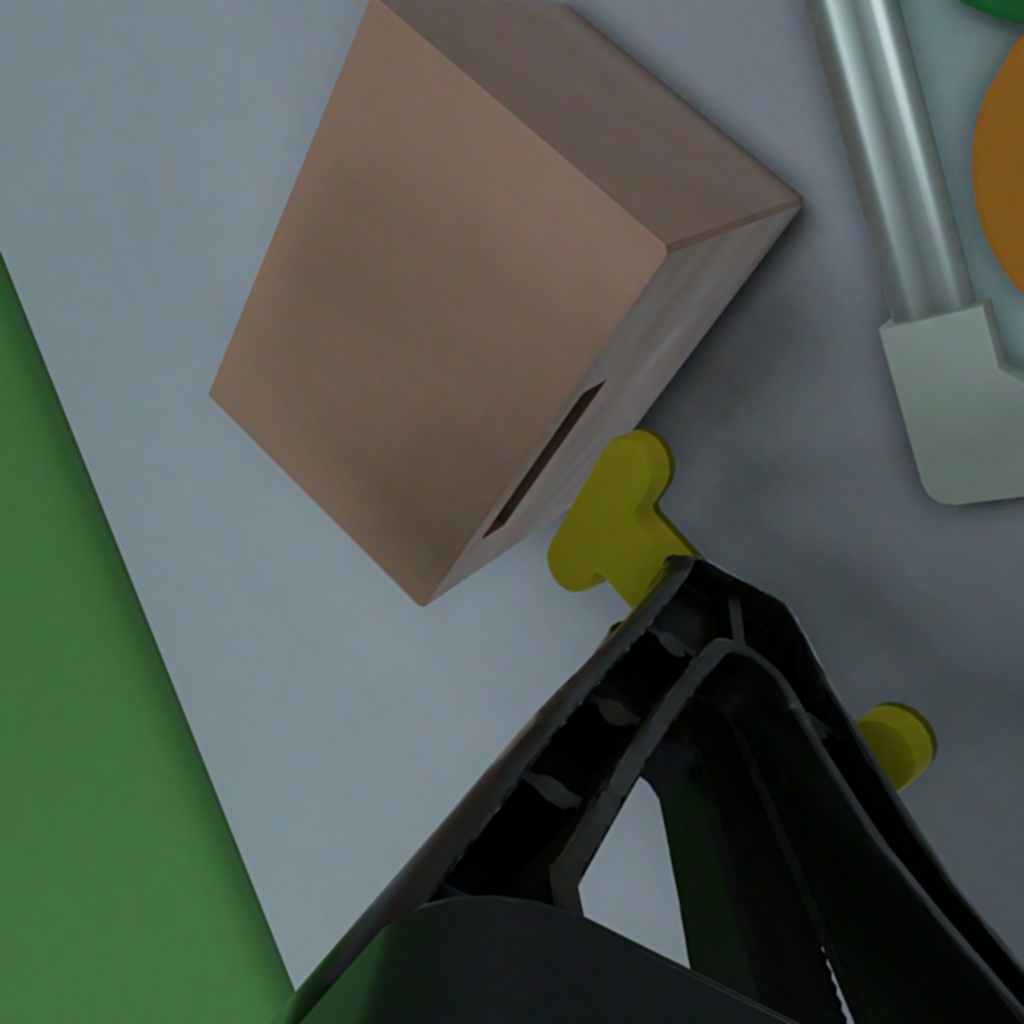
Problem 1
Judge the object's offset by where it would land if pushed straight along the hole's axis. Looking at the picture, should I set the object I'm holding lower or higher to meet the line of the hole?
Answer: lower

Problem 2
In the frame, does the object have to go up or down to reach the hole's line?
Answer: It has to go down in the frame.

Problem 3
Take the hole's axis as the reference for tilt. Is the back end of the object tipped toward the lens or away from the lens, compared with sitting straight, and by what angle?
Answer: Toward the lens, 10°

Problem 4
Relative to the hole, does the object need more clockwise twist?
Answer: Yes.

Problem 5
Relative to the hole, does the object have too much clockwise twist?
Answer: No.

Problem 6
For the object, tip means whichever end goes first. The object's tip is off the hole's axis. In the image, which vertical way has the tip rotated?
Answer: Up

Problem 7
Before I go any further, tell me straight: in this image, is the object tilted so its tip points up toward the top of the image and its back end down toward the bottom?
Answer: Yes

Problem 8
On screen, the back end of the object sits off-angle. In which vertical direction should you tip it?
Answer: Up

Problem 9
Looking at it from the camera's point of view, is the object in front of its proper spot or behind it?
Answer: behind

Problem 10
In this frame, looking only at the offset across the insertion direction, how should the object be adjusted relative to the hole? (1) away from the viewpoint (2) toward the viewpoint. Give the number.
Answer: 2

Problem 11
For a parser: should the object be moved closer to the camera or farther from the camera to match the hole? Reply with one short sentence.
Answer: It should be moved closer to the camera.
